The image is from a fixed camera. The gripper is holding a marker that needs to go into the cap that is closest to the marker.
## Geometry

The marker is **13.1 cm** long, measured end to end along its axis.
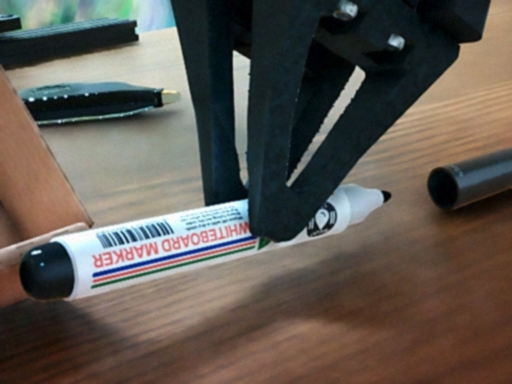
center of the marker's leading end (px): [390, 195]
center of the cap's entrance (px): [443, 188]
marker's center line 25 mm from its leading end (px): [337, 206]
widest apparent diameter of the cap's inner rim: 39 px
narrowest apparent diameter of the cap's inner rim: 27 px
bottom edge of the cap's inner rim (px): [449, 207]
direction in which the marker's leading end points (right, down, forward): [0.75, -0.15, 0.64]
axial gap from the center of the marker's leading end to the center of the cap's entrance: 21.7 mm
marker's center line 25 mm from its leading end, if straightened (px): [330, 214]
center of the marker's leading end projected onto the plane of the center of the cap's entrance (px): [437, 179]
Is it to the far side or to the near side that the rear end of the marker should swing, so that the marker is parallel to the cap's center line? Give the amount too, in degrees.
10 deg to the far side
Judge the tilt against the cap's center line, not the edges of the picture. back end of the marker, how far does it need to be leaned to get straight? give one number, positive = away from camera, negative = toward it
+10°
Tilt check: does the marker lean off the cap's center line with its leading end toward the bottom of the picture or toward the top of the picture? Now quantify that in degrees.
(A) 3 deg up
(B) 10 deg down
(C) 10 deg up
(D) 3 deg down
D
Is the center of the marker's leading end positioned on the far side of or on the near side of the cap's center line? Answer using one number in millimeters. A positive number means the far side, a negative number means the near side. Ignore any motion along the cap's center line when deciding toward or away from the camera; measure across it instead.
1.3
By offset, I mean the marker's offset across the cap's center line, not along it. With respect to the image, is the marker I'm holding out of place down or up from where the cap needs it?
up
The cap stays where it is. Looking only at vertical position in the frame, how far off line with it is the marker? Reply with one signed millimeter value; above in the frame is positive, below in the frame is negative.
+3.5 mm
